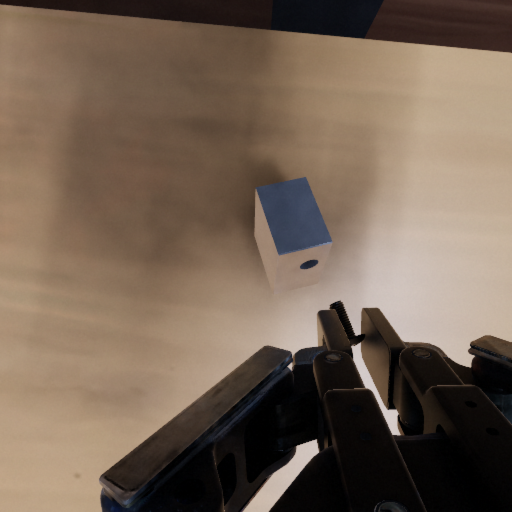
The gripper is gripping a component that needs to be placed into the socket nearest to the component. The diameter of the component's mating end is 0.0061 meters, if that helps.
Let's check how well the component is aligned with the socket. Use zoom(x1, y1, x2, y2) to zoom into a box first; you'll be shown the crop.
zoom(230, 210, 410, 390)
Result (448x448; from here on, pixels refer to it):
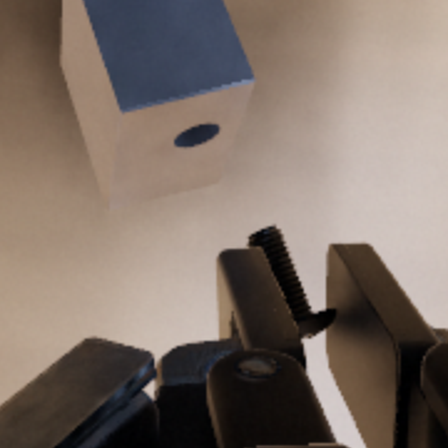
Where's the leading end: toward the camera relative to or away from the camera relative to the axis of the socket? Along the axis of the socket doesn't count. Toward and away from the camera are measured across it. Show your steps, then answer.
Leading end at (261, 230), socket at (197, 135)
Gap along the axis ≈ 20.8 mm
Pushed straight in, it lands at (219, 122)
Its miss has a component of 5.0 px toward the camera
Scale that way ≈ 2.27 px/mm
Offset = 5.0 / 2.27 = 2.2 mm
Answer: toward
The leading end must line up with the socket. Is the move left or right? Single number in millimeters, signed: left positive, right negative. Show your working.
Leading end at (261, 230), socket at (197, 135)
Gap along the axis ≈ 20.8 mm
Pushed straight in, it lands at (219, 122)
Its miss has a component of 25.8 px right
Scale that way ≈ 5.78 px/mm
Offset = 25.8 / 5.78 = 4.5 mm
Answer: 4.5
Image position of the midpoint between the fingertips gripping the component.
(292, 301)
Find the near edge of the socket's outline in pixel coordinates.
(193, 126)
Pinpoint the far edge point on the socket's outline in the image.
(200, 144)
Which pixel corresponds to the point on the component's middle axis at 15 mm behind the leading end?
(295, 318)
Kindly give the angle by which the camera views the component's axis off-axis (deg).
81°
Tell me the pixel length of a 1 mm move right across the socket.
5.7
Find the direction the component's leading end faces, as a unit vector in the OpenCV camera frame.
[-0.30, -0.90, 0.31]
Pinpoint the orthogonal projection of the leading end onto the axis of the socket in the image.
(237, 243)
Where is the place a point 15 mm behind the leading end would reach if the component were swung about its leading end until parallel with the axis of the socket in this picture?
(294, 316)
